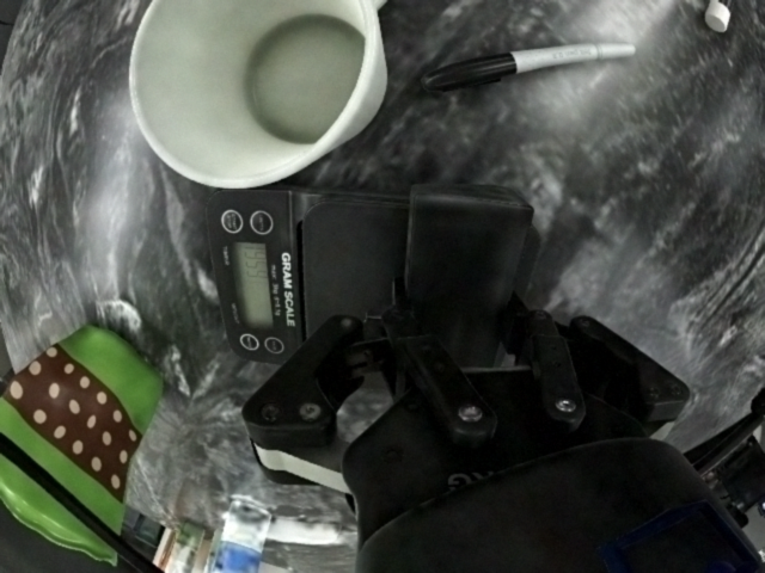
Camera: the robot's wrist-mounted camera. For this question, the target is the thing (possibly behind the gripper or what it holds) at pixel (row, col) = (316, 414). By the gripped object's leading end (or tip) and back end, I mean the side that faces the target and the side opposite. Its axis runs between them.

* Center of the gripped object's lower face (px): [447, 298]
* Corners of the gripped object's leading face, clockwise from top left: [411, 177], [512, 187], [469, 381], [395, 380]
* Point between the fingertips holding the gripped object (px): [449, 293]
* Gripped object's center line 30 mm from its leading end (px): [456, 333]
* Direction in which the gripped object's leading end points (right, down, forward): [0.02, -0.49, 0.87]
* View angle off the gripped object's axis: 33°
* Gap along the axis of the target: 7.8 mm
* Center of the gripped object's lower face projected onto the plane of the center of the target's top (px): [445, 291]
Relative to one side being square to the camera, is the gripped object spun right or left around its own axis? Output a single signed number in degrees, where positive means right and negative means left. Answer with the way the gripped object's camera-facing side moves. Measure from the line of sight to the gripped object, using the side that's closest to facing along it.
21
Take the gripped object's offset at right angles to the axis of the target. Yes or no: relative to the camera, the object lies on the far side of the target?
No
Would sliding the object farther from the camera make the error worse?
No
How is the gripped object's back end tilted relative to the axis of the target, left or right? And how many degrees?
Right, 1°
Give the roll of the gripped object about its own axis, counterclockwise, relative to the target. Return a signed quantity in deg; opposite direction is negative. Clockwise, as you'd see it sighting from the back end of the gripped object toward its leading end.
2
